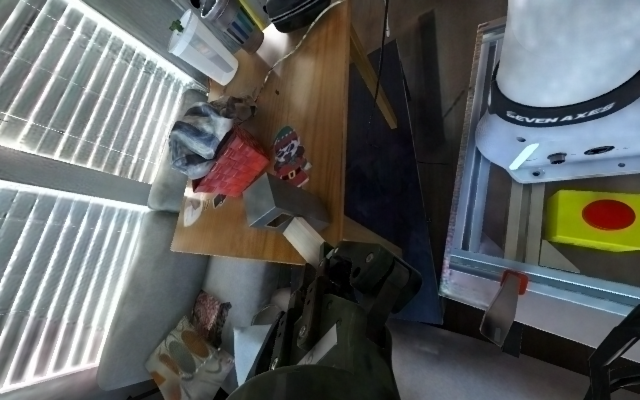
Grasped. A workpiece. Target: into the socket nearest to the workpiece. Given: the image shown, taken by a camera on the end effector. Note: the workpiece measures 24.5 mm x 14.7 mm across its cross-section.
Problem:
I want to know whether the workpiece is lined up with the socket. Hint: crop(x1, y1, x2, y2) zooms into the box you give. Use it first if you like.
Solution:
crop(240, 210, 340, 310)
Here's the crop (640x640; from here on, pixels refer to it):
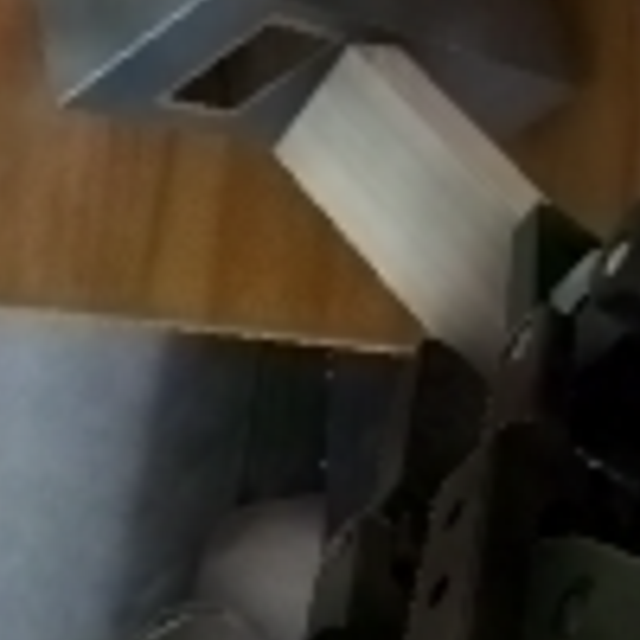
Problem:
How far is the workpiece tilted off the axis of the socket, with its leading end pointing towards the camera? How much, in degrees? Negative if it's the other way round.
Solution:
-5
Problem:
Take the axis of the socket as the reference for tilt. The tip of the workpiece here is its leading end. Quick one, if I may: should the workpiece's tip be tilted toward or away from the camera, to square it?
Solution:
Toward
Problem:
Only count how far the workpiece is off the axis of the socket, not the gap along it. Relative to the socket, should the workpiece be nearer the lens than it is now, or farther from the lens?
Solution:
Nearer
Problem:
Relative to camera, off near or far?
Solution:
Far
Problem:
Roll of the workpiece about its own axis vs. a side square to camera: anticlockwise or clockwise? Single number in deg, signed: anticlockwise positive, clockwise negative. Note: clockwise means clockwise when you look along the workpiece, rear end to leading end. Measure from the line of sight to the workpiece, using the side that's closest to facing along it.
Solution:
25
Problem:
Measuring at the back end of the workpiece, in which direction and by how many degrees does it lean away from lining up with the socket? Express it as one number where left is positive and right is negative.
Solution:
-23°
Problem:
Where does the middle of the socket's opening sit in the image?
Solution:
(250, 68)
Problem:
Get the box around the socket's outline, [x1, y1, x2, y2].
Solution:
[165, 22, 334, 111]
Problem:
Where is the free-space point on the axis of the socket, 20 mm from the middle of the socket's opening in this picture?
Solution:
(278, 174)
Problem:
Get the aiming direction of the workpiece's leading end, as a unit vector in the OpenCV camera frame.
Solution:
[-0.67, -0.60, 0.43]
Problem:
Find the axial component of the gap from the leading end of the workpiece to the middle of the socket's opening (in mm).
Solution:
6.2 mm
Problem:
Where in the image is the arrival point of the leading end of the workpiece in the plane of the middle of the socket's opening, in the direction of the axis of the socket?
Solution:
(326, 66)
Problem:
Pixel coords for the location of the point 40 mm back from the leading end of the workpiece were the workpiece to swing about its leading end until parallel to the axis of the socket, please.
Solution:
(400, 315)
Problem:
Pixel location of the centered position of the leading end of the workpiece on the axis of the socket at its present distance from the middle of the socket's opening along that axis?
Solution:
(259, 100)
